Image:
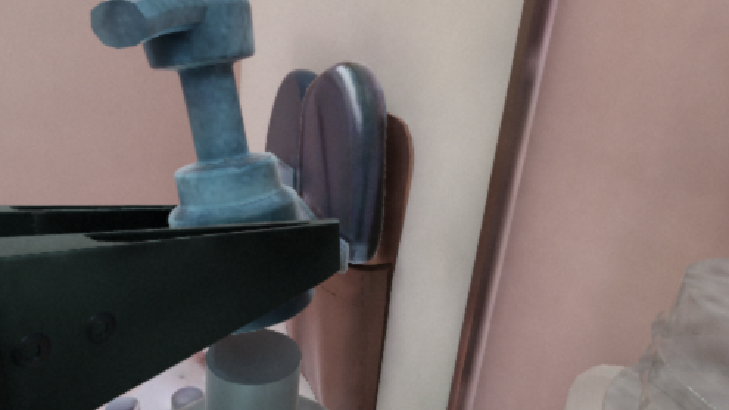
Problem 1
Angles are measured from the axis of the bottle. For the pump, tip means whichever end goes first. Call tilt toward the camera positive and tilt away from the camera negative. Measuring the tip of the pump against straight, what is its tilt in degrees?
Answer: +8°
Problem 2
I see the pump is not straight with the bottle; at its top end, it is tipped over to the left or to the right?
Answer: It is tipped to the left.
